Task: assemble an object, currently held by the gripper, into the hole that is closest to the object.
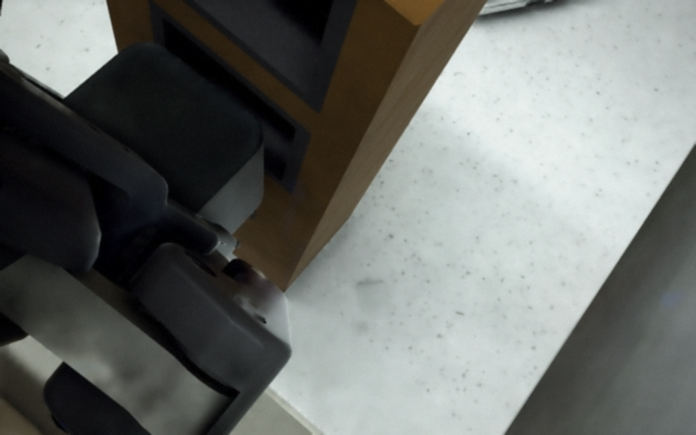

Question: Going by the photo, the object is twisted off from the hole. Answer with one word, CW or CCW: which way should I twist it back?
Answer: CW
